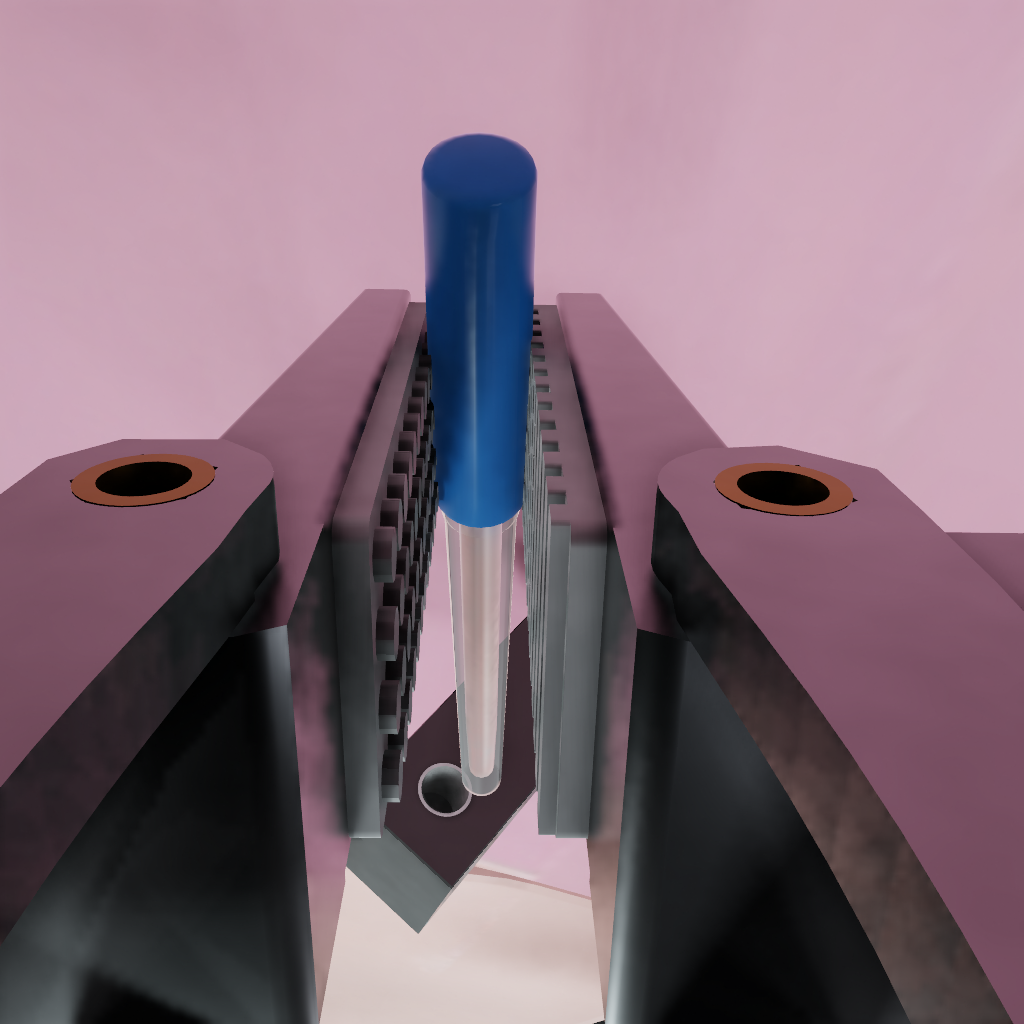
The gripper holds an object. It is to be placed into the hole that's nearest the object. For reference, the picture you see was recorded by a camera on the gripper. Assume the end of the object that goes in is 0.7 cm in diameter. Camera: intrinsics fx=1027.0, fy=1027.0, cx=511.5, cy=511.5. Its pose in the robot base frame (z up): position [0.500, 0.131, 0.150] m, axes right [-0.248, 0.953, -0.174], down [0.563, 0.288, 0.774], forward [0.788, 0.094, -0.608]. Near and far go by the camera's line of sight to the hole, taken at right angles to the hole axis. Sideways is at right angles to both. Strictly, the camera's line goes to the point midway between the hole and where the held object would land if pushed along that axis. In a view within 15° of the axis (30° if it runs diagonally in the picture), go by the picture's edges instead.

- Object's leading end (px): (481, 778)
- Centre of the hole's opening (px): (445, 789)
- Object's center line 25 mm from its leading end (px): (481, 718)
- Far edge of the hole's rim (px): (457, 769)
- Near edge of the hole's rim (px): (433, 809)
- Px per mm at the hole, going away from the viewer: 4.7
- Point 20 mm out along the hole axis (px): (466, 752)
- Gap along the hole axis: 32.1 mm
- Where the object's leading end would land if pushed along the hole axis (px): (445, 837)

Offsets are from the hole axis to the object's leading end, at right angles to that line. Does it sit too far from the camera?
No.

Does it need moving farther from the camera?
Yes.

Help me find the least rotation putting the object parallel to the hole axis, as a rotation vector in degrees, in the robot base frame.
[0, -3, -13]

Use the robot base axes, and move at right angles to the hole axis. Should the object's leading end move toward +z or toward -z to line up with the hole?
-z

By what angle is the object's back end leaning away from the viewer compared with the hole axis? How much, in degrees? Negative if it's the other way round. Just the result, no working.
-6

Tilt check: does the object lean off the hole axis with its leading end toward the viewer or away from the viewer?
Away

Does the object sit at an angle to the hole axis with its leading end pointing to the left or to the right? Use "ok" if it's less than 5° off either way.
Right

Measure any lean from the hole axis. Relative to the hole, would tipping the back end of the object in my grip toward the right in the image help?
Yes

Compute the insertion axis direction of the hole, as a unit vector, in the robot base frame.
[1.00, 0.00, 0.00]
